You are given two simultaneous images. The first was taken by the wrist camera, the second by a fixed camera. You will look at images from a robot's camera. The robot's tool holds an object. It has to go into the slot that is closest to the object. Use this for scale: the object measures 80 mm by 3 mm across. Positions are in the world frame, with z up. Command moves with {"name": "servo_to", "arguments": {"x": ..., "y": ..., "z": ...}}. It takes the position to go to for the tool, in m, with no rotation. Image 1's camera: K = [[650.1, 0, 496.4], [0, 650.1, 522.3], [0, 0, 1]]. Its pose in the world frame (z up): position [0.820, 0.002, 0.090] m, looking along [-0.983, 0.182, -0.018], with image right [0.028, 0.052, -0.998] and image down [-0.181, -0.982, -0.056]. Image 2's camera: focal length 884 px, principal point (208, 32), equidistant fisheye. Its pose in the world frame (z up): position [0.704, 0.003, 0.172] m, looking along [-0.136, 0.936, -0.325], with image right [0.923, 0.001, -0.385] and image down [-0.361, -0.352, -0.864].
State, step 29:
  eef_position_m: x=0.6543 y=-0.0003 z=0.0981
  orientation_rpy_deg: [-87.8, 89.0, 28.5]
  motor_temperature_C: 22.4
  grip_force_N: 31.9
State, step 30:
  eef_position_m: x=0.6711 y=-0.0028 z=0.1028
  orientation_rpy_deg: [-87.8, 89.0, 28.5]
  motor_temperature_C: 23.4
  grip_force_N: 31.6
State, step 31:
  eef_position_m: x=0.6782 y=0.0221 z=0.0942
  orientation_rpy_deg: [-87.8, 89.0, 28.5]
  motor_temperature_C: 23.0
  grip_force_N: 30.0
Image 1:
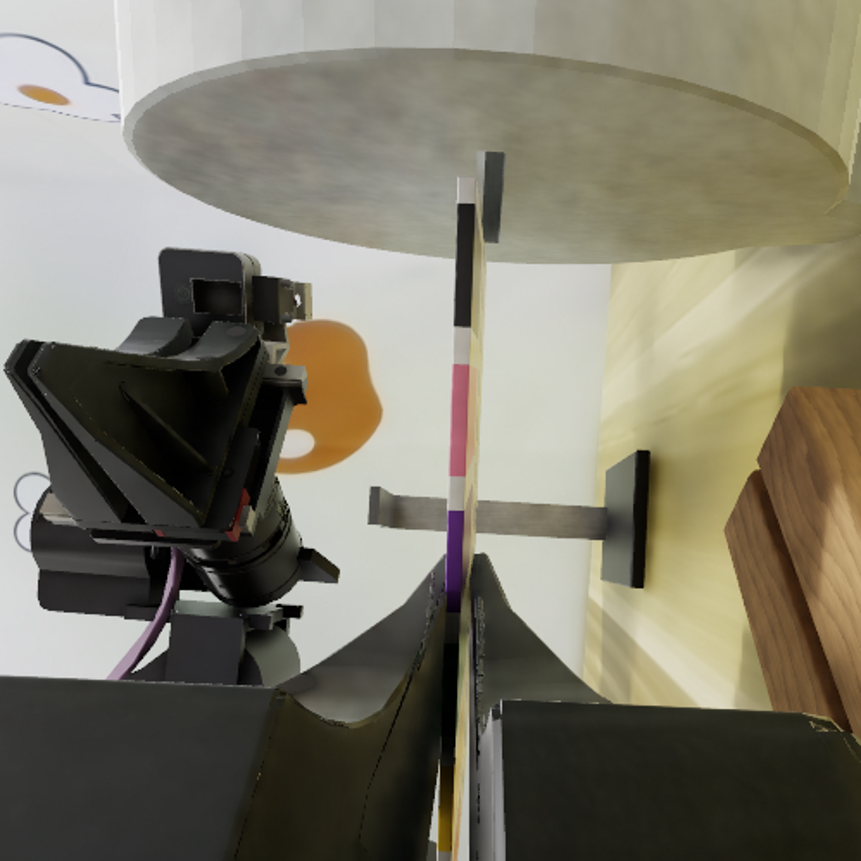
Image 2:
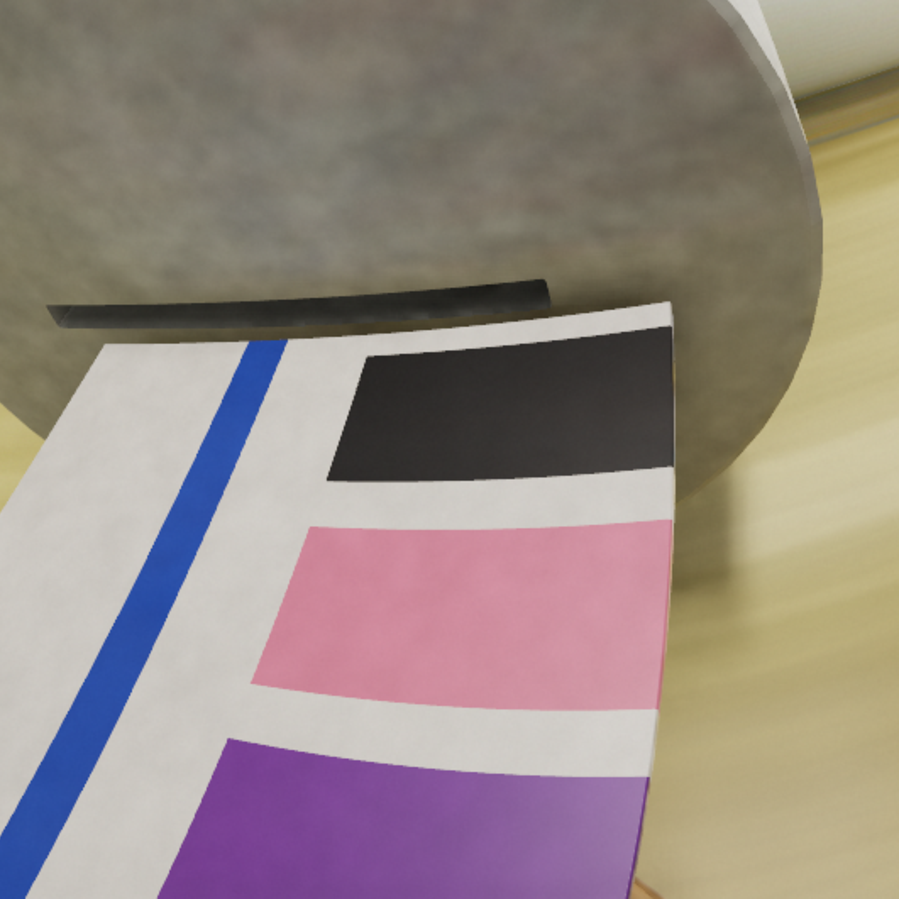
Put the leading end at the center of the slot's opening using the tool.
{"name": "servo_to", "arguments": {"x": 0.6658, "y": 0.0372, "z": 0.0917}}

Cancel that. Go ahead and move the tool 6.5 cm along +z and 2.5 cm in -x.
{"name": "servo_to", "arguments": {"x": 0.6532, "y": 0.0221, "z": 0.1592}}

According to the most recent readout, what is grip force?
30.0 N

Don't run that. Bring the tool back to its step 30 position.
{"name": "servo_to", "arguments": {"x": 0.6711, "y": -0.0028, "z": 0.1028}}
